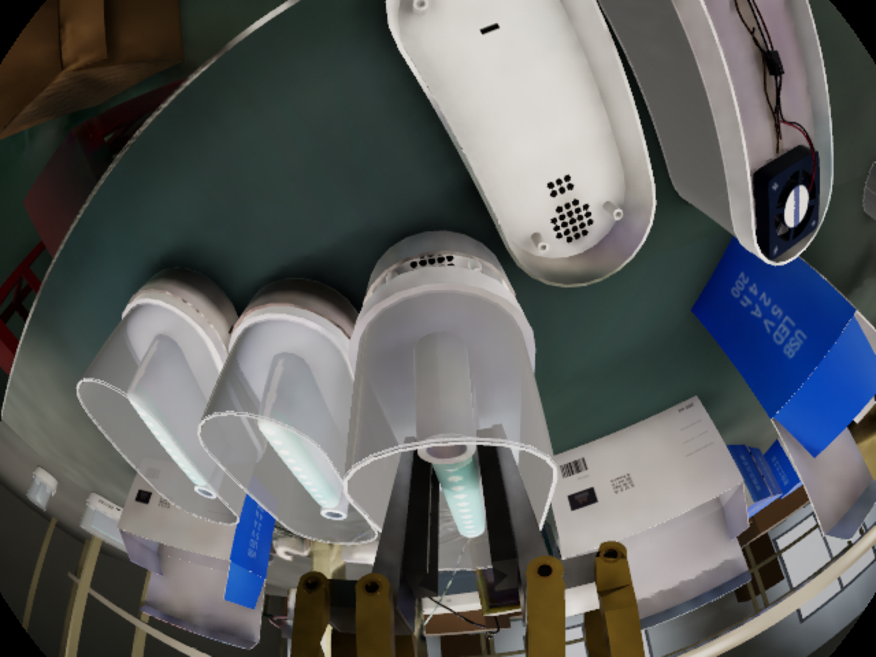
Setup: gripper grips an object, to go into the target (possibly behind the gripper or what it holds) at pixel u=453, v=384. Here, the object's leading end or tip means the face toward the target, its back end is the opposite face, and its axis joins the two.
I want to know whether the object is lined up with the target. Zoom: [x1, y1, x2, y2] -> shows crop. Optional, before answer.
[190, 40, 700, 550]
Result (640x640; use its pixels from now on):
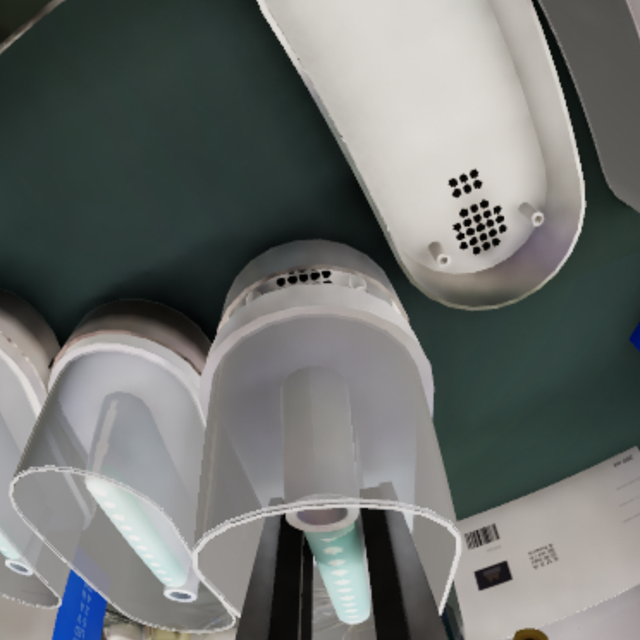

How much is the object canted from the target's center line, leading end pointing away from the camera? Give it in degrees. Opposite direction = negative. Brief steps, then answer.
If it were straight, the object would be seen about 52° from end-on
It's seen about 53° from end-on
Its back end leans 53 - 52 = 1° away from the camera, so its leading end points towards the camera
Final answer: -1

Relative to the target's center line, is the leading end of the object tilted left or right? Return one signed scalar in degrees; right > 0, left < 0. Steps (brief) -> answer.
Leading end at (332, 458)
50 mm back along its center line: (341, 562)
If it were straight, that would be at (343, 561)
The difference has a component of 2.2 px left
At about 2.71 px/mm, that's 2.2 / 2.71 = 0.8 mm
Its back end leans asin(0.8 / 50) = 1° that way, so its leading end points right
Final answer: 1

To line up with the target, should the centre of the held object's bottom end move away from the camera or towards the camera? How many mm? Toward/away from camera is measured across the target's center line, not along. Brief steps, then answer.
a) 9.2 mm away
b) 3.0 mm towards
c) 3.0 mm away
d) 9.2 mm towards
Leading end at (332, 458), target at (330, 432)
Gap along the axis ≈ 23.6 mm
Pushed straight in, it lands at (328, 419)
Its miss has a component of 12.8 px towards the camera
Scale that way ≈ 1.39 px/mm
Offset = 12.8 / 1.39 = 9.2 mm
Final answer: a
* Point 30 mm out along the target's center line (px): (336, 481)
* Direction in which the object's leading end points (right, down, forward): [-0.04, -0.65, 0.76]
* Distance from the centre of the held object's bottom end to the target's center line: 9.2 mm
